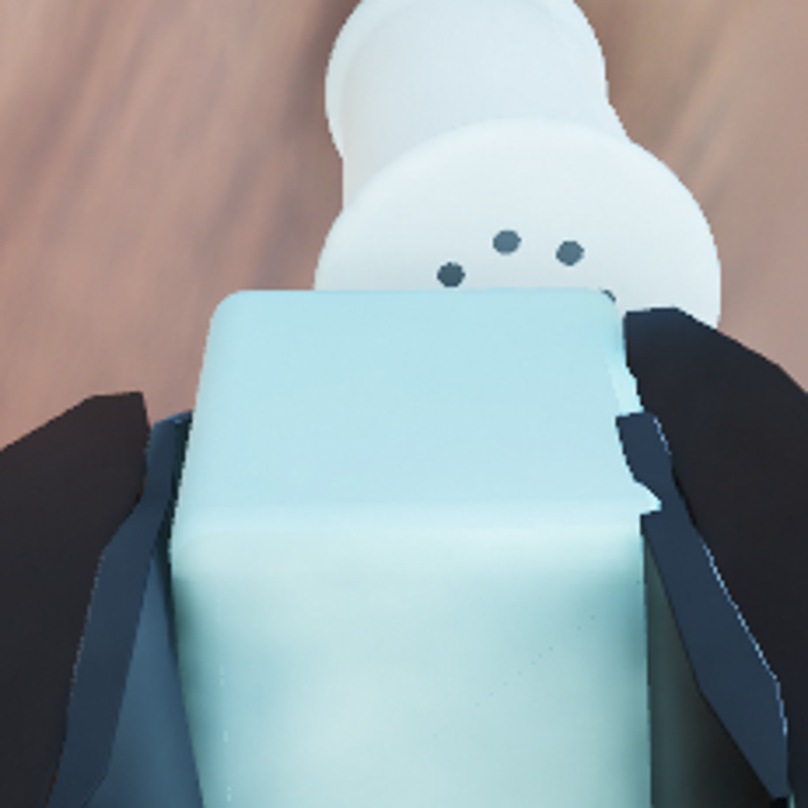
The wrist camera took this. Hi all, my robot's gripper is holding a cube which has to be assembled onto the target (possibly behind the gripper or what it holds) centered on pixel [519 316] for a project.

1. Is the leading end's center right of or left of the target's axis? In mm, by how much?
8.5 mm left
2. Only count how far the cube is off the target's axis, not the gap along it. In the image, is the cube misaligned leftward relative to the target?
Yes
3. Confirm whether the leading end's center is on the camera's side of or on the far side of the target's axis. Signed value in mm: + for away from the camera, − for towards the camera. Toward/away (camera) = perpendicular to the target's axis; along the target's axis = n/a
2.4
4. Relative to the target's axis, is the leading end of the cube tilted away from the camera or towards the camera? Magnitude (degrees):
1.1 degrees towards
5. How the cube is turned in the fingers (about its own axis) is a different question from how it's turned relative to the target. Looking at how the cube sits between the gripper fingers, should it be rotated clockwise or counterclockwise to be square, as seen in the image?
Counterclockwise
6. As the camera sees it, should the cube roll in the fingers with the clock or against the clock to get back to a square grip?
against the clock
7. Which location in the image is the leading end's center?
(413, 445)
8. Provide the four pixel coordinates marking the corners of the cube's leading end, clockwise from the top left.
(213, 279), (615, 276), (589, 590), (230, 598)
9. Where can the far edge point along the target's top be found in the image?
(543, 487)
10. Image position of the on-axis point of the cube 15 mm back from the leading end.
(424, 600)
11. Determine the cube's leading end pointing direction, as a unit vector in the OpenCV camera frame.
[-0.06, -0.43, 0.90]
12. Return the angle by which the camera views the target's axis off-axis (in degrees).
29.2
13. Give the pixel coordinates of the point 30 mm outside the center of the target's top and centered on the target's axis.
(585, 591)
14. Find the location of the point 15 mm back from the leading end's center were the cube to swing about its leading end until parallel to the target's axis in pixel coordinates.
(425, 596)
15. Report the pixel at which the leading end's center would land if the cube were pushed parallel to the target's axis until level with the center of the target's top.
(406, 363)
